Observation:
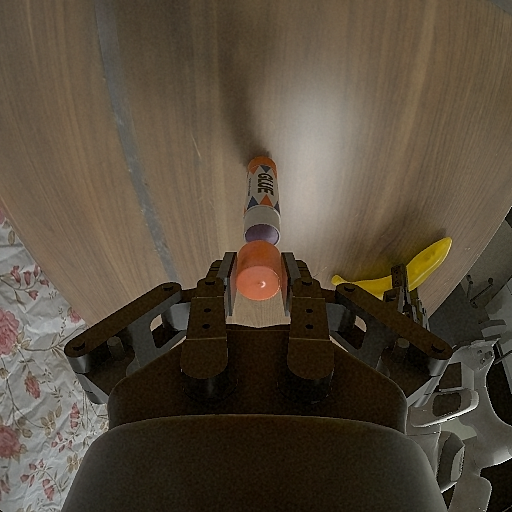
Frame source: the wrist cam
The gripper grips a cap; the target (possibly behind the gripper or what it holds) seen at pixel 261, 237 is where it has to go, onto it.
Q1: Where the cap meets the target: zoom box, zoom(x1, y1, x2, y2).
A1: zoom(190, 180, 320, 310)
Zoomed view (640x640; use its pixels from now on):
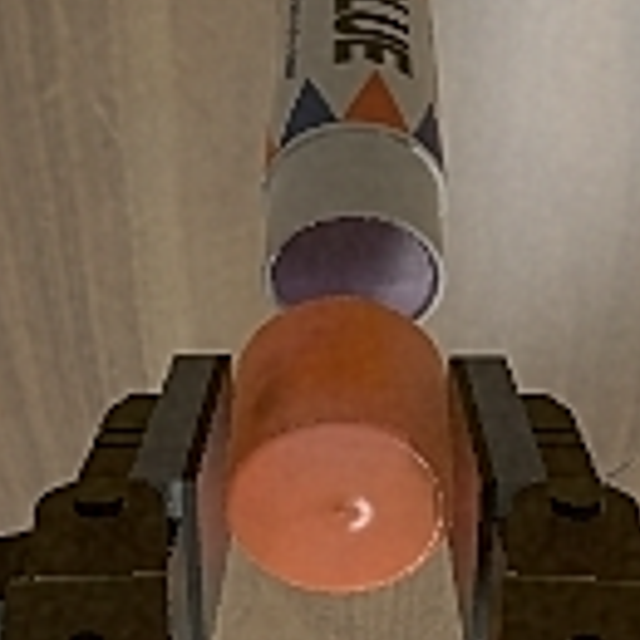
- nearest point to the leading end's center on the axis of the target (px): [353, 371]
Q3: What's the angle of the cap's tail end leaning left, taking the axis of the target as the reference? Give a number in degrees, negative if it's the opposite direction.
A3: 0
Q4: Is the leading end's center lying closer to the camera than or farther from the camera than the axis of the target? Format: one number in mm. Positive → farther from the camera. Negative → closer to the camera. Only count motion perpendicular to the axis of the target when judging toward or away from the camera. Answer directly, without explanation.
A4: 3.1
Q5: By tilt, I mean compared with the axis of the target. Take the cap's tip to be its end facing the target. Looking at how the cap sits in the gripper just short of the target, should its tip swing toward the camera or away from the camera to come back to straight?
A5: Its tip should swing 13° toward the camera.
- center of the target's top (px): [353, 281]
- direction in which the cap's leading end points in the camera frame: [0.02, -0.55, 0.83]
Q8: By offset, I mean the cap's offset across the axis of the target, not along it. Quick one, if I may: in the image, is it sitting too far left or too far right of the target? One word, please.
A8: left
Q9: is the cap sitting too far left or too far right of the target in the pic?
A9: too far left
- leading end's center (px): [340, 388]
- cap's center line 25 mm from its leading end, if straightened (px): [338, 548]
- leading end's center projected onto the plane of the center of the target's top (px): [342, 298]
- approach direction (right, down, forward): [0.02, -0.73, 0.68]
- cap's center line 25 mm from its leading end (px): [338, 513]
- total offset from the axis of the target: 3.5 mm
